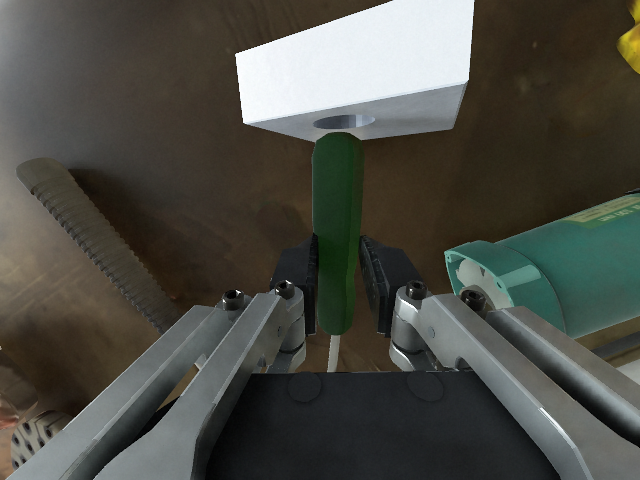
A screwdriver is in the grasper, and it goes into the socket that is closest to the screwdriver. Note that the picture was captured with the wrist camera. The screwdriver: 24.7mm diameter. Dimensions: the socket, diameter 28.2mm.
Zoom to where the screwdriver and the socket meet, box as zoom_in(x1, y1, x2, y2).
zoom_in(240, 70, 470, 300)
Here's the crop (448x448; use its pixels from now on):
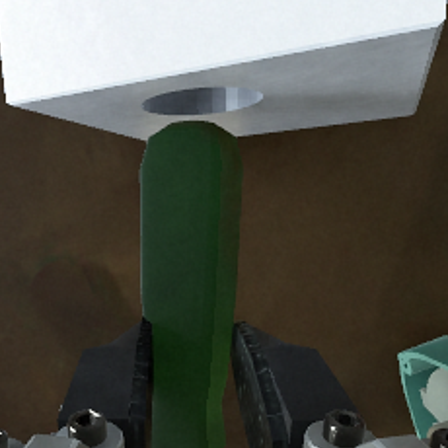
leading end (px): [193, 125]
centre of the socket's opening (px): [201, 102]
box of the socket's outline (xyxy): [140, 86, 263, 115]
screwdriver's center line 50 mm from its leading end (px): [185, 333]
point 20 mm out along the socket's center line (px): [203, 191]
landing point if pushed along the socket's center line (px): [192, 103]
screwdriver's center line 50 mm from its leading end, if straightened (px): [200, 331]
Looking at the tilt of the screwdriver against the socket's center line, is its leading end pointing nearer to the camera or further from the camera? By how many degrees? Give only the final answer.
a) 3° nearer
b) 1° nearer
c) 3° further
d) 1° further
c
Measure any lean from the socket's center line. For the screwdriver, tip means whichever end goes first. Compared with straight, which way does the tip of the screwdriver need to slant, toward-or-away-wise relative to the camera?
Toward the camera
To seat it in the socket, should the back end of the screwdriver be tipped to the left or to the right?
right
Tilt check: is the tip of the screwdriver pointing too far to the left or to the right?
right
